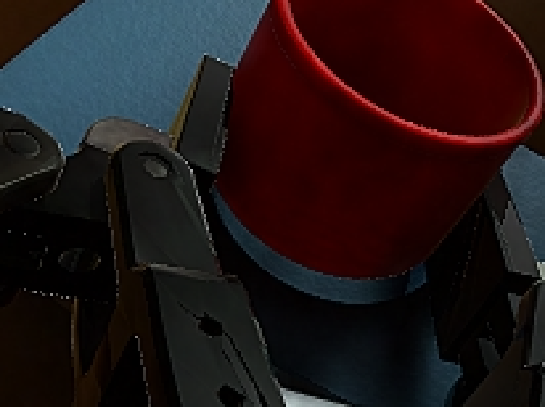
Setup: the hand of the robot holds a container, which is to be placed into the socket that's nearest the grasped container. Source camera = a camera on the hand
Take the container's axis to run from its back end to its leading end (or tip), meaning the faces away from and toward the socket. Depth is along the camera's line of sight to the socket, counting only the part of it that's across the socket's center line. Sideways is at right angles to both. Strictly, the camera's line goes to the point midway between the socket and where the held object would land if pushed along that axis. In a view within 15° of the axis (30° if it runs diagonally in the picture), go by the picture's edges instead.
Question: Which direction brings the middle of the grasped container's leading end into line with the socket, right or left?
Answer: right

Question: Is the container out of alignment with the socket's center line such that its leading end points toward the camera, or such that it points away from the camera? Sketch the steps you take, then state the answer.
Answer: Leading end at (328, 174)
30 mm back along its center line: (400, 62)
If it were straight, that would be at (394, 76)
The difference has a component of 16.6 px away from the camera
At about 3.92 px/mm, that's 16.6 / 3.92 = 4.2 mm
Its back end leans asin(4.2 / 30) = 8° that way, so its leading end points toward the camera
=> toward

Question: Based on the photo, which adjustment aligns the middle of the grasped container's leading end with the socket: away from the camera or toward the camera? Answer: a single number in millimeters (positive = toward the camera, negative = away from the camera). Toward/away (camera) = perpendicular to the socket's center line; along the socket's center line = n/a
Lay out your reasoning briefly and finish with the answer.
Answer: Leading end at (328, 174), socket at (337, 184)
Gap along the axis ≈ 9.9 mm
Pushed straight in, it lands at (310, 200)
Its miss has a component of 28.9 px toward the camera
Scale that way ≈ 3.82 px/mm
Offset = 28.9 / 3.82 = 7.6 mm
=> -7.6
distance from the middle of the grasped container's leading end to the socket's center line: 8.0 mm
